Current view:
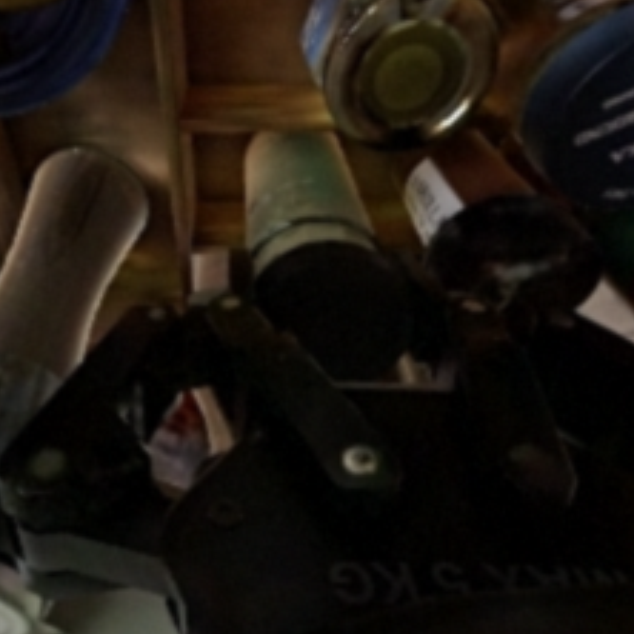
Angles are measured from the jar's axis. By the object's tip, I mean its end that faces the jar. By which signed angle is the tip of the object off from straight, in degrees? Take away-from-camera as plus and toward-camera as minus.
+10.0°
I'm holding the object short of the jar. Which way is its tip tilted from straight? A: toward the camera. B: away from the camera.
B
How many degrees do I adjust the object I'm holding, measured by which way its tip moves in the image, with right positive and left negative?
4.9°
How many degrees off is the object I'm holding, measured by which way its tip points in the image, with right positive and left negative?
-4.9°
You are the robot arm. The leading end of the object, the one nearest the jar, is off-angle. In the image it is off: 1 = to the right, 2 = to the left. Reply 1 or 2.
2
